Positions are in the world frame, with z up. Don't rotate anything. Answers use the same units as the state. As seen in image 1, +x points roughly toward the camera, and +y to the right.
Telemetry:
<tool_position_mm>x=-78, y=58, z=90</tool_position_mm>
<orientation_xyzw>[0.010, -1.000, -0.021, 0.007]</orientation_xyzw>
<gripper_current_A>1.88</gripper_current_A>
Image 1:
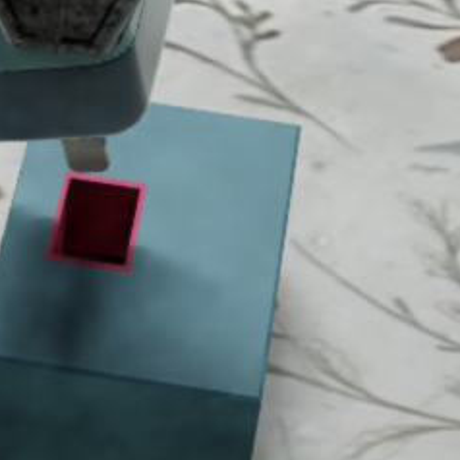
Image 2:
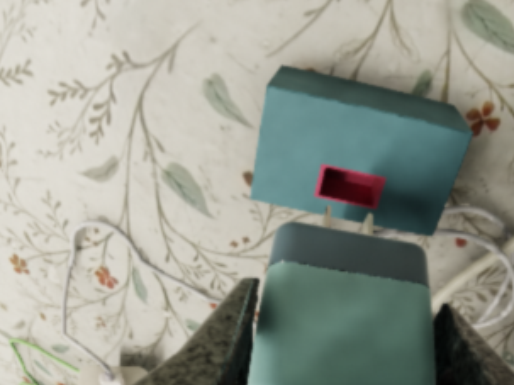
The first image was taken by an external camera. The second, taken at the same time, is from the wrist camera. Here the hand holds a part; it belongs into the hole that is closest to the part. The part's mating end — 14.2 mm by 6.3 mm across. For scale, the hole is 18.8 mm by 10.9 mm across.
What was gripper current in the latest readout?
1.88 A
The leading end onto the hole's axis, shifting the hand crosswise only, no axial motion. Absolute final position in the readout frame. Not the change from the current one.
x=-78, y=59, z=90
